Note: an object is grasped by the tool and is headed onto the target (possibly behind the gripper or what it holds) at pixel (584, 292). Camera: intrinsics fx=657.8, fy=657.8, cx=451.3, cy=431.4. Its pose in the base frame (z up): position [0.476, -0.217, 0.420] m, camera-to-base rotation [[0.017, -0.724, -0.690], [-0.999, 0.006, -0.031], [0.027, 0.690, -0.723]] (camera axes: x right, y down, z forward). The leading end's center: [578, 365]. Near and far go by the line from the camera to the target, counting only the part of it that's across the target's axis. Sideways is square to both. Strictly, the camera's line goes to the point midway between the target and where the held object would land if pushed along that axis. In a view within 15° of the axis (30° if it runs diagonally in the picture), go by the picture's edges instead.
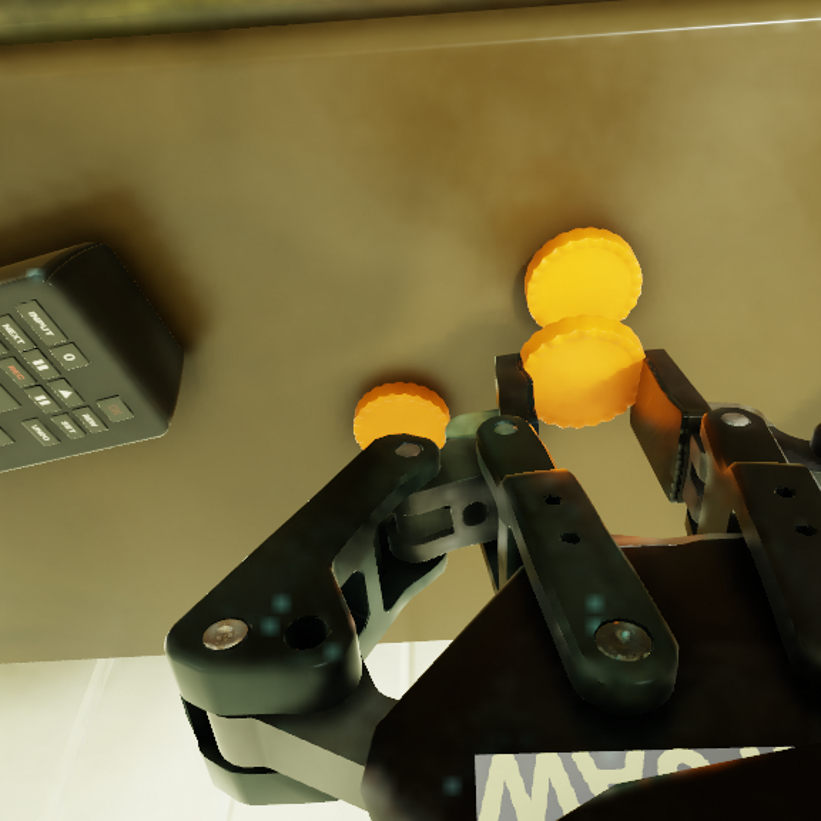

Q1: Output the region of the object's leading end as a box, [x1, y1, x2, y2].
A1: [515, 313, 643, 411]
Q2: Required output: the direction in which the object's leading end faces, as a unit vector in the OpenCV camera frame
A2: [0.00, -0.71, 0.70]
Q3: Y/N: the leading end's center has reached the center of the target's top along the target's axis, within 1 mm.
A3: No
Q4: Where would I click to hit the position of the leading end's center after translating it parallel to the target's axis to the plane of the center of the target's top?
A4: [562, 306]
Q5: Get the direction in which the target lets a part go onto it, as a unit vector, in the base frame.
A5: [0.00, 0.00, -1.00]
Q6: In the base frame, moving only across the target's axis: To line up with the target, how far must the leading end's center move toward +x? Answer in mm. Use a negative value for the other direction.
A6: 4.6
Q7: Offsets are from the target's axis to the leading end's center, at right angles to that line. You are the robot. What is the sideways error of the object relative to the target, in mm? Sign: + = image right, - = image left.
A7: -6.8 mm
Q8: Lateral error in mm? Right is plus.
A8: -6.8 mm
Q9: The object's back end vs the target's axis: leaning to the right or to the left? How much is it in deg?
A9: 2° left
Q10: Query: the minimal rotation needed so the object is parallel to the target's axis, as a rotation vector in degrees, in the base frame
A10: [1, 2, 0]
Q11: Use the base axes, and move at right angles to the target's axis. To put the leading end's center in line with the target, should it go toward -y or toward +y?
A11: -y
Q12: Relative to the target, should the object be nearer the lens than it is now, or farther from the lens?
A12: Nearer
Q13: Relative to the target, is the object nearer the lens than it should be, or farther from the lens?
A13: Farther
